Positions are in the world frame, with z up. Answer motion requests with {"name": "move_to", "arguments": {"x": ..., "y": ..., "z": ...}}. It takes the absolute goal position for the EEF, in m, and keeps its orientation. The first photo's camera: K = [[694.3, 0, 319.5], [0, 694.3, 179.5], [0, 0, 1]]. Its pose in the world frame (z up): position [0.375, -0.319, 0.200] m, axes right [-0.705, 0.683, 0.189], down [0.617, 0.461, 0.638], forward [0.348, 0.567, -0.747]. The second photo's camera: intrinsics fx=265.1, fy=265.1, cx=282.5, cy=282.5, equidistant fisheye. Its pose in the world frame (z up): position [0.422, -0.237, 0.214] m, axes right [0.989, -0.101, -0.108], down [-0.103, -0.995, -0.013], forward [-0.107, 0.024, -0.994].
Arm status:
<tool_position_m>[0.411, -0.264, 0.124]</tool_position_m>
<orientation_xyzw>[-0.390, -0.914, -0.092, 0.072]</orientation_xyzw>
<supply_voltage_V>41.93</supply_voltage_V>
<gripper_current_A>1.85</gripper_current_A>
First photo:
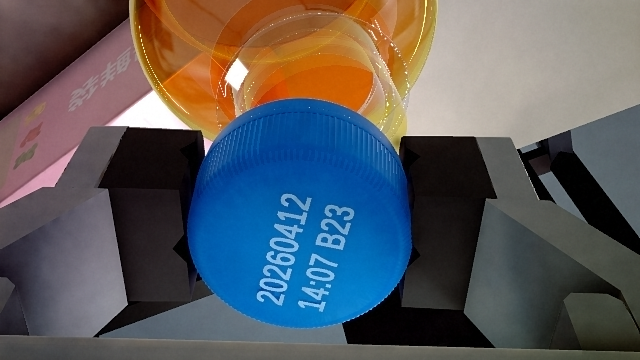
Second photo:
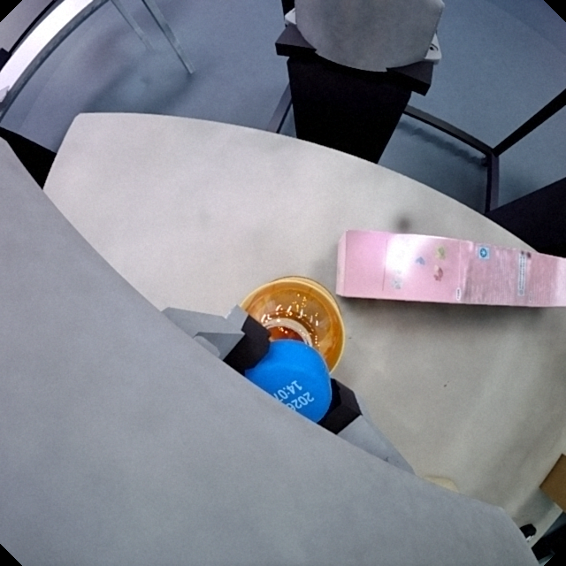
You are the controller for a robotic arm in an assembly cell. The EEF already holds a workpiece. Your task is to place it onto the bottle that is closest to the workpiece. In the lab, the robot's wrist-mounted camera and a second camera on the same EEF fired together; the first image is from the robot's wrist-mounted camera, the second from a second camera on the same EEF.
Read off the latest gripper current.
1.85 A
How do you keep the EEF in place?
{"name": "move_to", "arguments": {"x": 0.411, "y": -0.264, "z": 0.124}}
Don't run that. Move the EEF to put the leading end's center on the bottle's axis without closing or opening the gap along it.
{"name": "move_to", "arguments": {"x": 0.407, "y": -0.260, "z": 0.124}}
